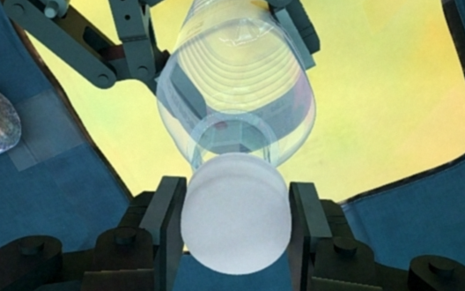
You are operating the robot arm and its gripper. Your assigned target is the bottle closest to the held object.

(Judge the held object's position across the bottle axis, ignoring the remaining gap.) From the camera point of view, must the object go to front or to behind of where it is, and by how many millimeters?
To front, 4.3 mm
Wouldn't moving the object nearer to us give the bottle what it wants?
Yes
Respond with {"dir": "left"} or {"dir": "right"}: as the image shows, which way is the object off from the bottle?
{"dir": "right"}
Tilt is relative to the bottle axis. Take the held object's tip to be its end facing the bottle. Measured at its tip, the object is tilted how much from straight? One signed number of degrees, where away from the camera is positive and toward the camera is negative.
+4°
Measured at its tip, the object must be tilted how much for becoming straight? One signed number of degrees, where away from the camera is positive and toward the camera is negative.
-4°
